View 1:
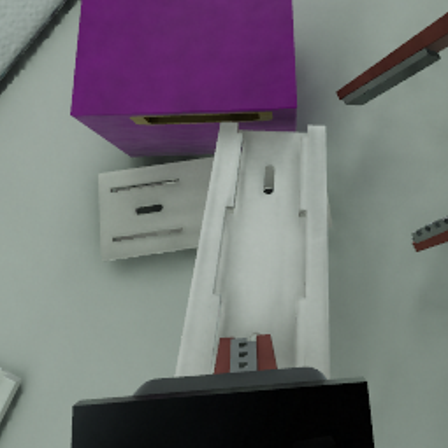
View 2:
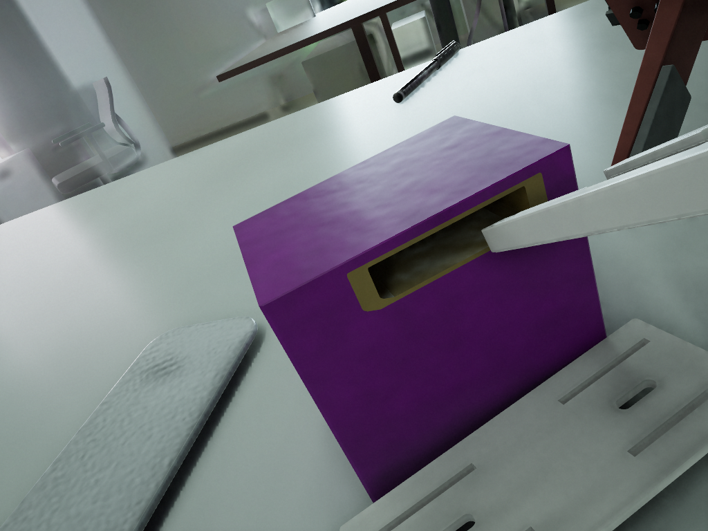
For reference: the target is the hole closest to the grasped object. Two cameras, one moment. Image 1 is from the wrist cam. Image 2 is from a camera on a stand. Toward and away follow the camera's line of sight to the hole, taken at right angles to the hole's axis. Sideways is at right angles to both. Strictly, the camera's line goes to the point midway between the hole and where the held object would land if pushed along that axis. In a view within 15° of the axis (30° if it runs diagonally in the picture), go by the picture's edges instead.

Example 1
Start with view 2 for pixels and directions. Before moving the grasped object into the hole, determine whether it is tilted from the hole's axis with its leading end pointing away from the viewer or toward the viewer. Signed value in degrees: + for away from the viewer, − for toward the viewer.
25
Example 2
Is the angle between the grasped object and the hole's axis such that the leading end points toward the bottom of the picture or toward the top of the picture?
Down
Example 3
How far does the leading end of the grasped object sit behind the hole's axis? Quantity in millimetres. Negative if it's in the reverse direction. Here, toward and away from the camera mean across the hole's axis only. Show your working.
View 2: leading end at [559, 206], hole at [453, 244]
View 1: leading end at [272, 129], hole at [202, 118]
Let g be the gap along the axis, d the offset away from view 2's camera, and s the offset downward in view 2
s ≈ -20.3 mm
In view 2 it looks 15.3 mm out along the axis: 0.57 g + 0.81 d + 0.11 s = 15.3
In view 1 it looks 3.9 mm out along the axis: 0.96 g + 0.18 d + 0.19 s = 3.9
Solving: g = 4.6 mm, d = 18.4 mm
Final answer: 18.4
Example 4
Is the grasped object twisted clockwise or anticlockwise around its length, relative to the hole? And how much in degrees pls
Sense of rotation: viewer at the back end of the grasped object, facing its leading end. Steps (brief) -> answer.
Across its leading end, its midline runs from [554, 194] to [565, 217]
Matched to the hole, that would run from [553, 194] to [565, 217]
So it's rolled about 1° clockwise
Final answer: 1° clockwise
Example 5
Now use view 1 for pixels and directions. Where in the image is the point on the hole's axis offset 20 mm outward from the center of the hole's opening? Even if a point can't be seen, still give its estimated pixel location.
[202, 169]
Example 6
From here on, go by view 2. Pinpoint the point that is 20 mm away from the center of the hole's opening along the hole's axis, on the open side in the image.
[497, 275]
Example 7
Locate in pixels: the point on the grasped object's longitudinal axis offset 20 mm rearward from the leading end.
[600, 192]
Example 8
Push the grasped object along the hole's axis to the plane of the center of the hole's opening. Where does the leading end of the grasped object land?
[547, 201]
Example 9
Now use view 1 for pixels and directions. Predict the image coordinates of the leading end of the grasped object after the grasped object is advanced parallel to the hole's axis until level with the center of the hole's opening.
[272, 117]
